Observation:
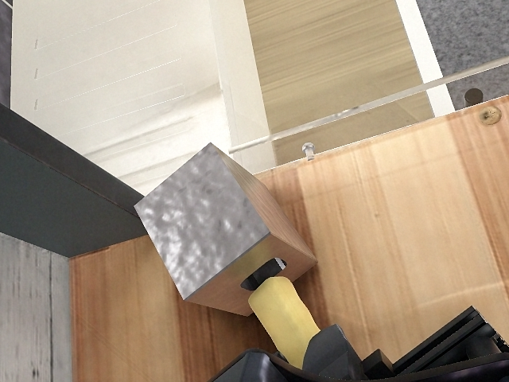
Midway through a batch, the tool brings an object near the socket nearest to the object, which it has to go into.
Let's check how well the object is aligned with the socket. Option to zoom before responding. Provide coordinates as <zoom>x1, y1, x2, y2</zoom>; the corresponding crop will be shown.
<zoom>210, 222, 370, 382</zoom>
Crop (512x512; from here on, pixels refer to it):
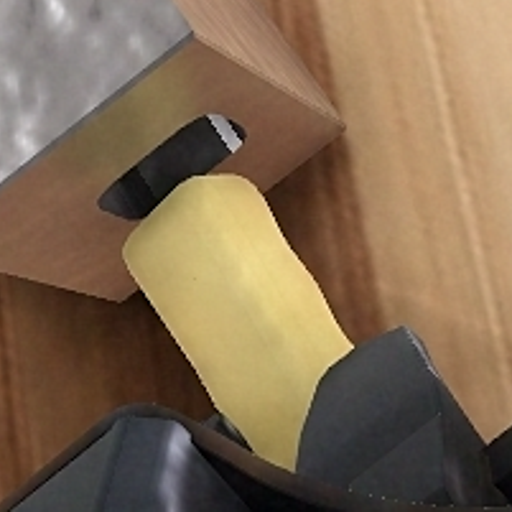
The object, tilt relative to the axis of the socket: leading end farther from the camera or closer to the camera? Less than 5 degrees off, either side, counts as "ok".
ok
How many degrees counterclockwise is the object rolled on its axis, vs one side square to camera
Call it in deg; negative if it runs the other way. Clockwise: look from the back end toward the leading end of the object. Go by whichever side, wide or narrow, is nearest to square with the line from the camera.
34
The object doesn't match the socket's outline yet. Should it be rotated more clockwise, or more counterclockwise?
It should be rotated more clockwise.
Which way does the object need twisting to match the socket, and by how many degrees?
Clockwise, 20°
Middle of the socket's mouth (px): [172, 168]
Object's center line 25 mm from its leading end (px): [307, 407]
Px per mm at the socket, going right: 9.4
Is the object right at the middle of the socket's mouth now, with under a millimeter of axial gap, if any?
No
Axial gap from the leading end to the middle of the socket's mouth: 3.8 mm
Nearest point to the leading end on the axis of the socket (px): [190, 197]
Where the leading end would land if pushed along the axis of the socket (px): [158, 176]
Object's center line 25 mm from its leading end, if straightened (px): [303, 408]
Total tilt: 1 degree
